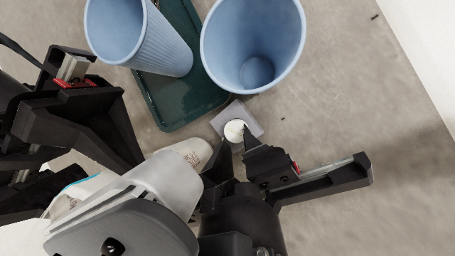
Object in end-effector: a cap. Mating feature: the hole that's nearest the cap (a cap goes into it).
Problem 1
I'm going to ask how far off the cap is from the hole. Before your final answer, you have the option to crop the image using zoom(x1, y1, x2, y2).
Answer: zoom(190, 70, 290, 170)
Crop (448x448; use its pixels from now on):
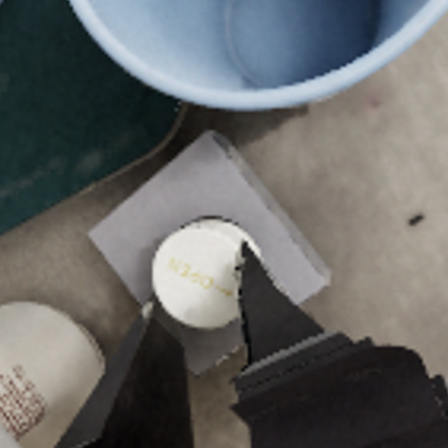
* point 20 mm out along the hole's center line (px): (196, 273)
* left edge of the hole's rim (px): (164, 263)
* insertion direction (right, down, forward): [0.27, -0.12, 0.95]
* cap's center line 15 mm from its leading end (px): (199, 279)
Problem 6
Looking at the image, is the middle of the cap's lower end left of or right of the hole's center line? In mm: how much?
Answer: right, 3.2 mm
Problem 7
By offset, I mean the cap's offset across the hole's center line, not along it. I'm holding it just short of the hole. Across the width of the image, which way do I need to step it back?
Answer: To the left.
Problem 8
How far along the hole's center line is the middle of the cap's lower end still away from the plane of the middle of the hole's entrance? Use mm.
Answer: Unclear when looking along the axis: about 3 to 23 mm. A side view would help.
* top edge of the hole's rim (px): (211, 215)
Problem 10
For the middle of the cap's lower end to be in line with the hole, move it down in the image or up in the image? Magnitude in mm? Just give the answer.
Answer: down, 0.3 mm
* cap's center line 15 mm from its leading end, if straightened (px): (204, 275)
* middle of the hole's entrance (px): (211, 264)
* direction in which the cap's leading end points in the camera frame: [0.35, -0.20, 0.91]
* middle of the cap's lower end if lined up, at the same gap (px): (204, 269)
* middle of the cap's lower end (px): (214, 268)
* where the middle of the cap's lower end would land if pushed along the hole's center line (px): (221, 264)
